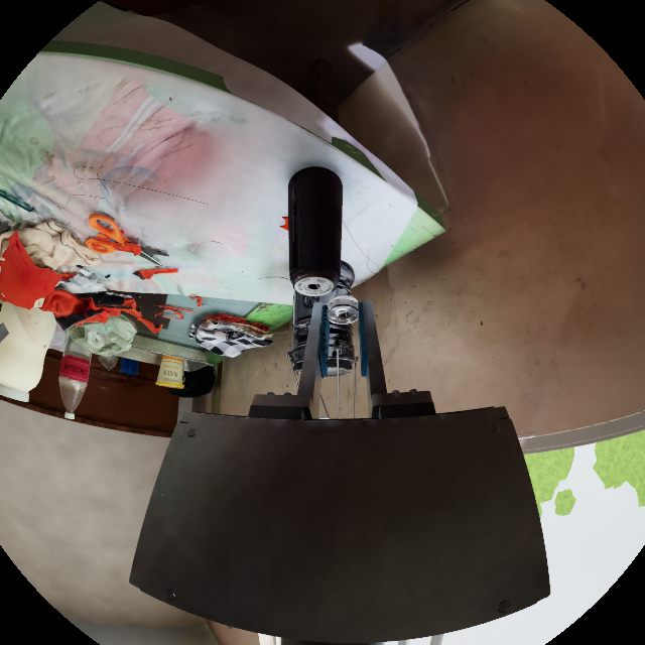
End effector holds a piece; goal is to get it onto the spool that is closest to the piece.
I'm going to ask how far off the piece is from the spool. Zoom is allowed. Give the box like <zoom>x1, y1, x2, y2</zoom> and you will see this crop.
<zoom>260, 210, 420, 370</zoom>
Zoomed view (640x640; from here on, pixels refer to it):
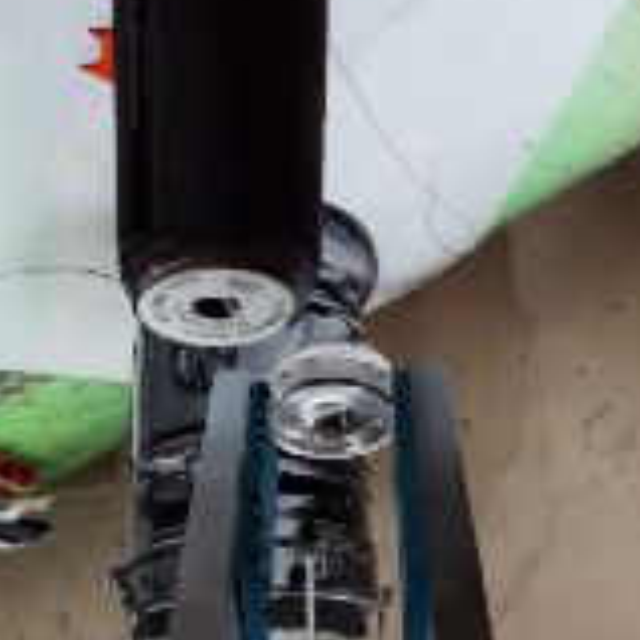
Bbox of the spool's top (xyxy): [131, 261, 307, 346]
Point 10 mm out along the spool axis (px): [219, 356]
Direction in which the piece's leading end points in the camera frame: [0.02, -0.84, 0.54]

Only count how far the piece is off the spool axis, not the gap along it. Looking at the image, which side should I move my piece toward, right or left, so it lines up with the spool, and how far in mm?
Left, 19.1 mm
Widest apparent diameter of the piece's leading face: 124 px
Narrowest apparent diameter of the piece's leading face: 74 px
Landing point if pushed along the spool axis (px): [326, 291]

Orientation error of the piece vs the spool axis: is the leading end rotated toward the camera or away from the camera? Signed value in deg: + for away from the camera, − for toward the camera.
+12

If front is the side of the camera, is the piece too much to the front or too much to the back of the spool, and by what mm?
Too much to the front, 5.3 mm.
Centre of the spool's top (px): [219, 307]
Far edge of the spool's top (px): [223, 346]
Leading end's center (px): [329, 376]
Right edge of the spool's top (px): [308, 305]
